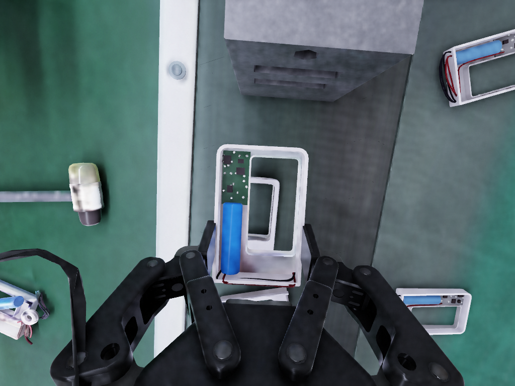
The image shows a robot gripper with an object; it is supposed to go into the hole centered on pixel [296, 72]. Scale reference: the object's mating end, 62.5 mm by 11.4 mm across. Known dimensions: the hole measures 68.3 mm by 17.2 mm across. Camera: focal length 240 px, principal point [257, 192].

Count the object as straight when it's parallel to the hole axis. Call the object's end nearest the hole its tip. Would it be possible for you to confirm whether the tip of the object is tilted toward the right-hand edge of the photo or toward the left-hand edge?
It is tilted toward the left-hand edge.

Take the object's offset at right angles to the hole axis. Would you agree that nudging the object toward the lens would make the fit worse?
Yes

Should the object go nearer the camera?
No

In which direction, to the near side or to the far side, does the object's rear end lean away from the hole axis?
near side
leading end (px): [263, 146]
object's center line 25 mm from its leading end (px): [261, 182]
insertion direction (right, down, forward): [0.07, -0.98, -0.19]
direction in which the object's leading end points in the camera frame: [0.05, -0.99, -0.11]
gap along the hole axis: 60 mm
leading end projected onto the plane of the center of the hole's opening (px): [270, 53]
